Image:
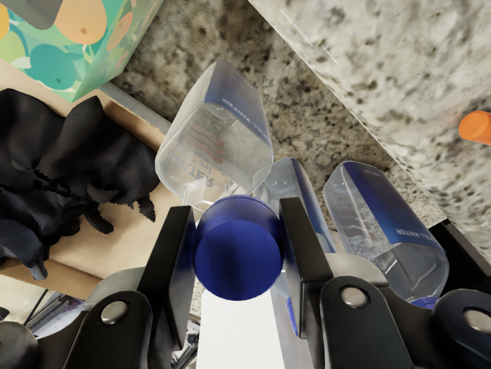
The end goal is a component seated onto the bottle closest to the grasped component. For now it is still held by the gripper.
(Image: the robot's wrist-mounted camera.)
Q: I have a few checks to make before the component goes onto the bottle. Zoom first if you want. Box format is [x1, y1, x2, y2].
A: [160, 80, 400, 320]
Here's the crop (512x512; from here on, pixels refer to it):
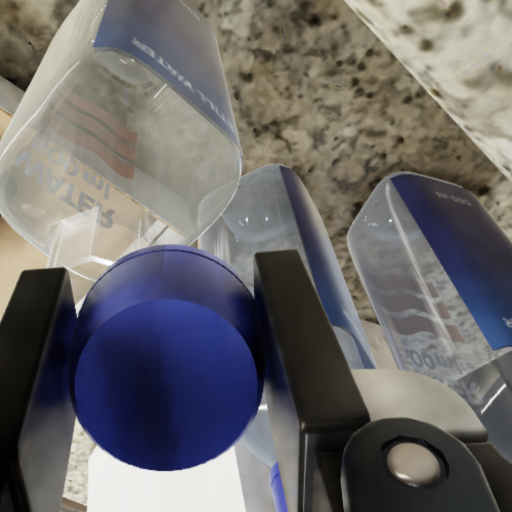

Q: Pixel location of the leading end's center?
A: [169, 331]

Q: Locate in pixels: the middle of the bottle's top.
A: [97, 301]

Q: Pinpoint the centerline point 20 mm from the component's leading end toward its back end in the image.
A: [165, 382]

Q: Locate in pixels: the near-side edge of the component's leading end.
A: [180, 242]

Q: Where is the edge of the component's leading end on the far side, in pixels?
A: [158, 415]

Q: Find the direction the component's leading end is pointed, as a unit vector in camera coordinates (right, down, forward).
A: [0.00, -0.16, 0.99]

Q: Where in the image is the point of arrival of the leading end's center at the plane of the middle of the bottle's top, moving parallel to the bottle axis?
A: [169, 259]

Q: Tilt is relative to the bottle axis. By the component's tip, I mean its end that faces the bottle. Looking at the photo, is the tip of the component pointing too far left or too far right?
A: It's pointing too far right.

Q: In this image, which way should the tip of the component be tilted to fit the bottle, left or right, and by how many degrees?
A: Left, 4 degrees

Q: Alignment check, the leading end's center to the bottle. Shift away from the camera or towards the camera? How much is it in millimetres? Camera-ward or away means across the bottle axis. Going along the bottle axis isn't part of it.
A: Away, 13.5 mm

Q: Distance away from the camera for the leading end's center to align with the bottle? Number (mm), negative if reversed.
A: 13.5

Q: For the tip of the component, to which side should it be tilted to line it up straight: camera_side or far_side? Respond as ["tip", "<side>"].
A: ["tip", "camera_side"]

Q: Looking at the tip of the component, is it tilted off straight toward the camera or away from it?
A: Away
